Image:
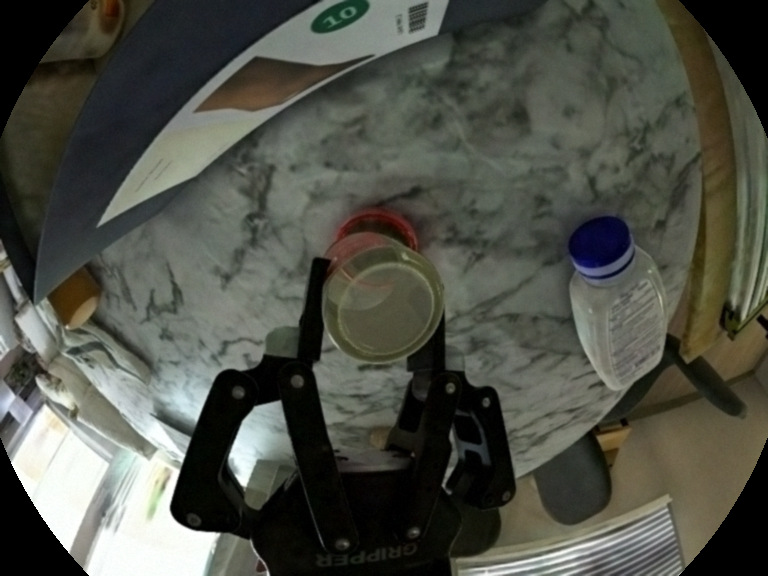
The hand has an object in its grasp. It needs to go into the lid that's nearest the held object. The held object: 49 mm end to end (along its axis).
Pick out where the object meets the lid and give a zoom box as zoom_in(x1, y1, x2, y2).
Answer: zoom_in(290, 170, 530, 410)
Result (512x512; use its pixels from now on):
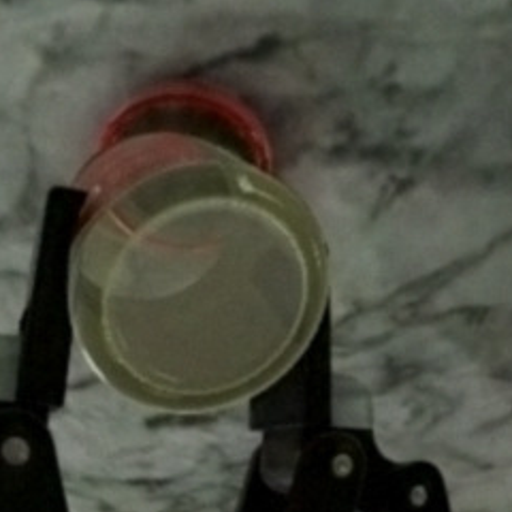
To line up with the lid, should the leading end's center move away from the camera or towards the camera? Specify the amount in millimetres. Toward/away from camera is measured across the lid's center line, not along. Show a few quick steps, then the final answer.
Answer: Leading end at [149, 219], lid at [180, 179]
Gap along the axis ≈ 14.0 mm
Pushed straight in, it lands at [159, 192]
Its miss has a component of 18.9 px away from the camera
Scale that way ≈ 3.57 px/mm
Offset = 18.9 / 3.57 = 5.3 mm
Answer: Towards, 5.3 mm
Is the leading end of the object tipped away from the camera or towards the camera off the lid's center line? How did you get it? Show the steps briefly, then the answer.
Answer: Leading end at [149, 219]
30 mm back along its center line: [181, 264]
If it were straight, that would be at [124, 296]
The difference has a component of 38.3 px towards the camera
At about 4.29 px/mm, that's 38.3 / 4.29 = 8.9 mm
Its back end leans asin(8.9 / 30) = 17° that way, so its leading end points away from the camera
Answer: Away
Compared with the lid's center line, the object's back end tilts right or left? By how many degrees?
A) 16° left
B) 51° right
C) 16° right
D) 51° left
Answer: C
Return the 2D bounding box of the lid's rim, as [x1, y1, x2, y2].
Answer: [102, 101, 263, 248]
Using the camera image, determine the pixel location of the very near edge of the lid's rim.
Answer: [204, 104]
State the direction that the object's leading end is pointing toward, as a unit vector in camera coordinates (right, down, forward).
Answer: [-0.27, -0.33, 0.90]
